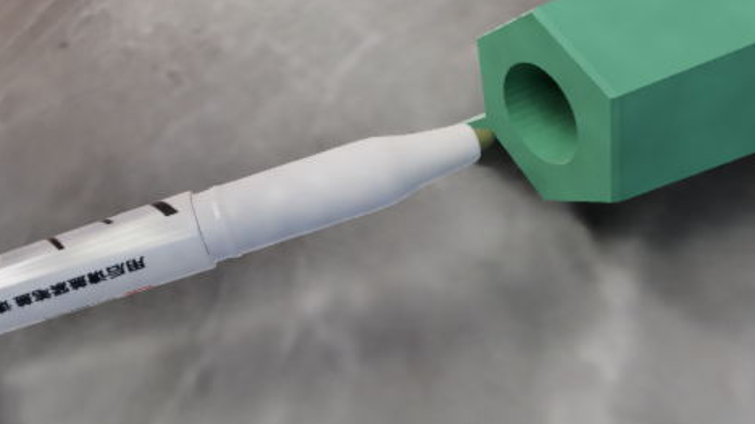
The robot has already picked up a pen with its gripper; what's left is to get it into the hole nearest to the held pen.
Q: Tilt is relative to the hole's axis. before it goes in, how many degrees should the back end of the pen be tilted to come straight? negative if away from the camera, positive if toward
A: +6.2°

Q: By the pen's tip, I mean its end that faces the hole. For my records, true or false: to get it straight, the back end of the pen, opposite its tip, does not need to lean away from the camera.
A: True

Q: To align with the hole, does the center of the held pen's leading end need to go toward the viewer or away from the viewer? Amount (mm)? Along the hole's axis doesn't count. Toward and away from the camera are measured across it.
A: 3 mm toward

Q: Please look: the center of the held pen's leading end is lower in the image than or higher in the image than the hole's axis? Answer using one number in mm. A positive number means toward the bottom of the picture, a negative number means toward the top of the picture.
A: 0
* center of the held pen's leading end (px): x=495, y=134
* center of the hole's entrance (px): x=538, y=113
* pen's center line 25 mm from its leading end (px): x=263, y=209
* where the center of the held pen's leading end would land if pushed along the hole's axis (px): x=527, y=121

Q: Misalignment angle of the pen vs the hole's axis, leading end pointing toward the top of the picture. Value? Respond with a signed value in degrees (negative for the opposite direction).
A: -4.1

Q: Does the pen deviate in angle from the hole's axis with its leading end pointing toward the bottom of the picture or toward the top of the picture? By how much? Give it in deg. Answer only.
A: 4.1 degrees down
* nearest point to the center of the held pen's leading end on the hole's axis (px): x=504, y=127
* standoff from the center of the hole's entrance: 3 mm
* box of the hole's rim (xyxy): [503, 62, 578, 164]
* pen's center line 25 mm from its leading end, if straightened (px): x=269, y=223
